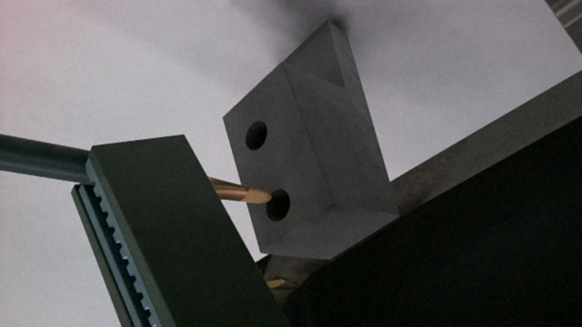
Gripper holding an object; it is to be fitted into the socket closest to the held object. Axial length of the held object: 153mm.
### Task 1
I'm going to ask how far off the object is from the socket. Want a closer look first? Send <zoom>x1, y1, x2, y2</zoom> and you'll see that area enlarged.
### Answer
<zoom>200, 160, 300, 260</zoom>
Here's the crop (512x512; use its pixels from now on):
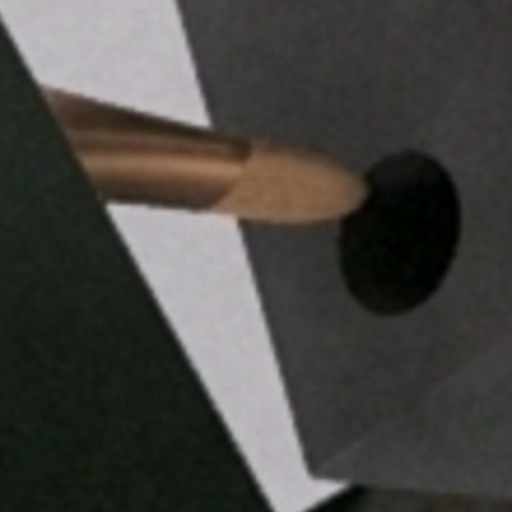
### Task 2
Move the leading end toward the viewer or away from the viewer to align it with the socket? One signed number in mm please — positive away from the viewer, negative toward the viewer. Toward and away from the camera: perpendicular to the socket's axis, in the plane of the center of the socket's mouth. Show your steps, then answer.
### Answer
Leading end at (362, 199), socket at (398, 233)
Gap along the axis ≈ 1.2 mm
Pushed straight in, it lands at (378, 202)
Its miss has a component of 25.4 px away from the viewer
Scale that way ≈ 12.81 px/mm
Offset = 25.4 / 12.81 = 2.0 mm
Answer: -2.0
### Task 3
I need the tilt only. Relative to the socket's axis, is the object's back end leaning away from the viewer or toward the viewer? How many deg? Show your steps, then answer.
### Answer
Leading end at (362, 199)
10 mm back along its center line: (197, 170)
If it were straight, that would be at (224, 173)
The difference has a component of 32.3 px away from the viewer
At about 12.48 px/mm, that's 32.3 / 12.48 = 2.6 mm
Its back end leans asin(2.6 / 10) = 15° that way, so its leading end points toward the viewer
Answer: 15 degrees away
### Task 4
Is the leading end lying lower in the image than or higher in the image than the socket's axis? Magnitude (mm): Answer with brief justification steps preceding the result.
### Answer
Leading end at (362, 199), socket at (398, 233)
Gap along the axis ≈ 1.2 mm
Pushed straight in, it lands at (378, 202)
Its miss has a component of 26.7 px toward the top of the picture
Scale that way ≈ 18.44 px/mm
Offset = 26.7 / 18.44 = 1.4 mm
Answer: 1.4 mm higher
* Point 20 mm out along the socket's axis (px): (112, 182)
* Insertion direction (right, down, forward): [0.69, 0.18, 0.70]
